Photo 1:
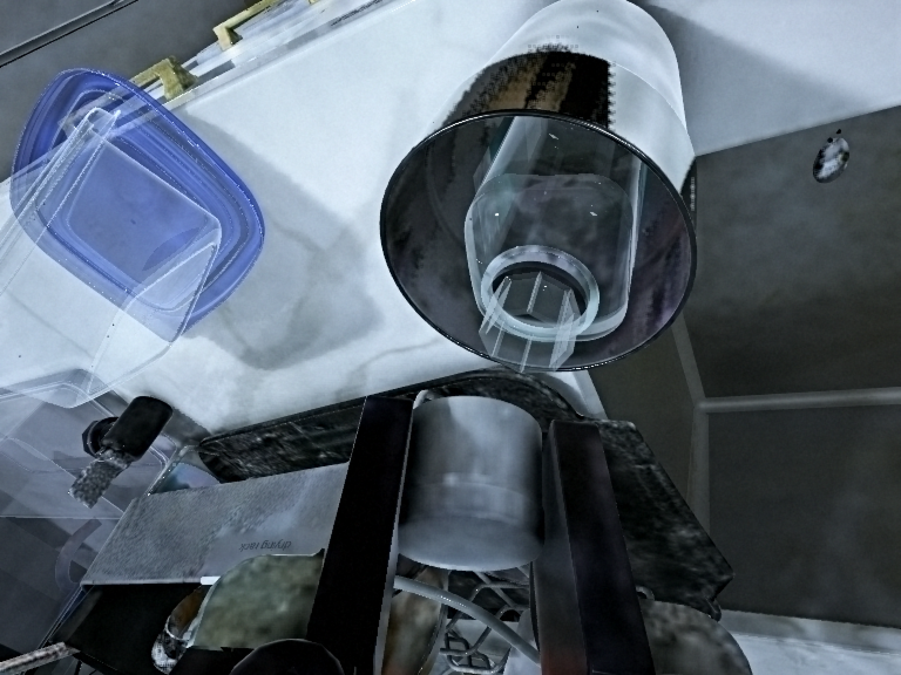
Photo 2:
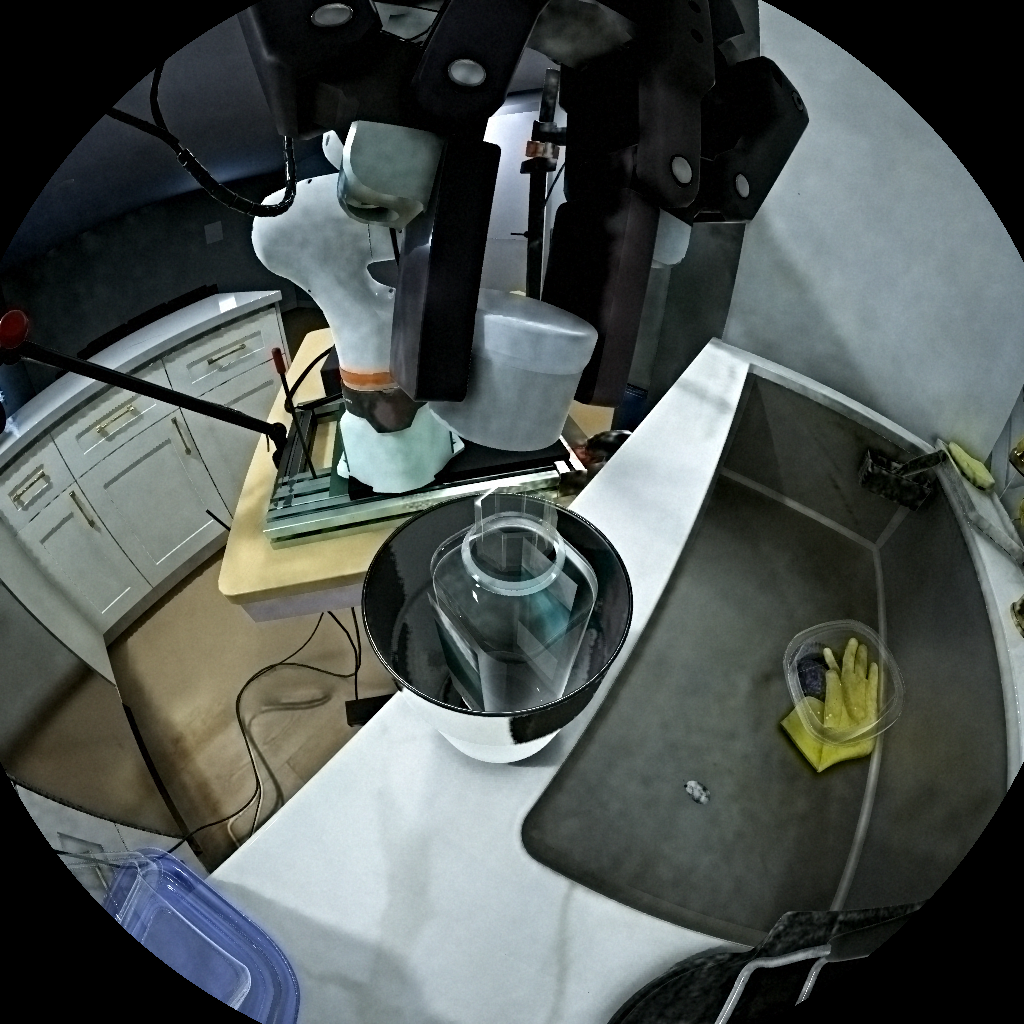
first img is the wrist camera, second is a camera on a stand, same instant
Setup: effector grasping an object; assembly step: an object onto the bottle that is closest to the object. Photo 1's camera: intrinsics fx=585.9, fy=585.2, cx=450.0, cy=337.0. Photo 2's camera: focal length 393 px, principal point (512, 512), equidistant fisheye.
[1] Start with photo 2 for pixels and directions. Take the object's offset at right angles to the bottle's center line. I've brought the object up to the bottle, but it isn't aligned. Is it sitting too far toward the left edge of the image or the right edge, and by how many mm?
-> The left edge, 4.0 mm

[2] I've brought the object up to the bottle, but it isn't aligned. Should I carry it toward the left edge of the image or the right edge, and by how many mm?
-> The right edge, 4.0 mm

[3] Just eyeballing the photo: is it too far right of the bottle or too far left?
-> It's too far left.

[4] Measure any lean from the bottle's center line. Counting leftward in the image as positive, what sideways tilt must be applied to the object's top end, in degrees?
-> 14°

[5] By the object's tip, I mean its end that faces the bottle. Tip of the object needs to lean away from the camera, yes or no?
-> Yes

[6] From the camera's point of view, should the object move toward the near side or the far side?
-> Toward the far side.

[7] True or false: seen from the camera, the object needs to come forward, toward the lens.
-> False
